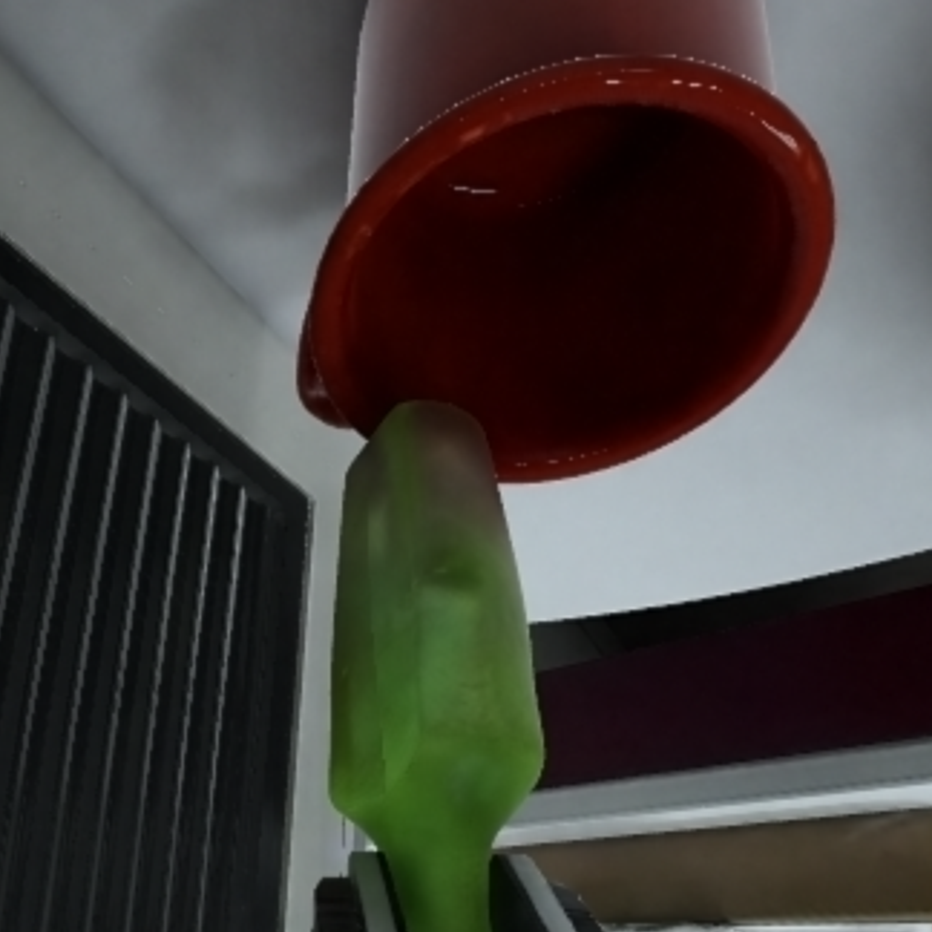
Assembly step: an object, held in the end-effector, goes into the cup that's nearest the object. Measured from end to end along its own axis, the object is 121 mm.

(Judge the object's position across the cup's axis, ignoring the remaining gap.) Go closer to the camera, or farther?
Closer.

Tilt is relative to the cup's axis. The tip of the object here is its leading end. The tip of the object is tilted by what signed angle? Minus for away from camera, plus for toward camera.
-3°

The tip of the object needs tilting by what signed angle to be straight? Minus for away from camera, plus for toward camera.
+3°

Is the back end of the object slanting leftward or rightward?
It slants rightward.

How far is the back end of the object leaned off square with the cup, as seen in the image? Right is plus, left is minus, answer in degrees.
4°

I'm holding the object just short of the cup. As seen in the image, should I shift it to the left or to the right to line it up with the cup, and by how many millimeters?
To the right, 27.1 mm

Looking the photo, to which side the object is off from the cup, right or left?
Left
